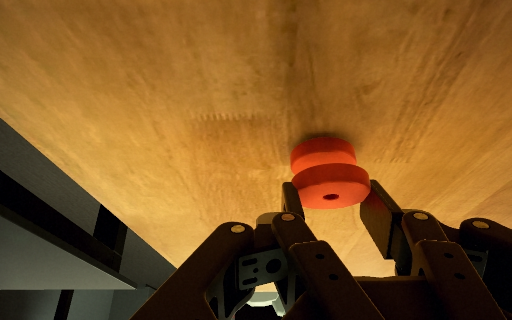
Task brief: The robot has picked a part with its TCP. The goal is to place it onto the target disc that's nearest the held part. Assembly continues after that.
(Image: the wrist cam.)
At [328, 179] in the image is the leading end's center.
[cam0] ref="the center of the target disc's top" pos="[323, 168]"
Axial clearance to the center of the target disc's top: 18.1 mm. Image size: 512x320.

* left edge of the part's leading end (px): [291, 182]
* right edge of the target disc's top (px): [357, 164]
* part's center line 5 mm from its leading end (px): [330, 188]
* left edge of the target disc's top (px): [290, 171]
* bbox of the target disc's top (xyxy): [290, 151, 356, 182]
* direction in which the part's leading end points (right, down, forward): [-0.01, -0.89, 0.46]
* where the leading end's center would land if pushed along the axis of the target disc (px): [325, 148]
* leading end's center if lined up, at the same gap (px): [326, 197]
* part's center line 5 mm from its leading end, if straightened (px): [330, 188]
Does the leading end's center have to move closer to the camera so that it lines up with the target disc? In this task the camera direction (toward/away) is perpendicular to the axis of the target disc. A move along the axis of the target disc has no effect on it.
no
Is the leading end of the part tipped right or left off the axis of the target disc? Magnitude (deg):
0°
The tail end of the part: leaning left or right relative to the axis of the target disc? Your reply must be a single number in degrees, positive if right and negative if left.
0
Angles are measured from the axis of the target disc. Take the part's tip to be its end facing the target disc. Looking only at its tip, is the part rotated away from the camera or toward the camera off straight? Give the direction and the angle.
Toward the camera, 2°
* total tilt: 2°
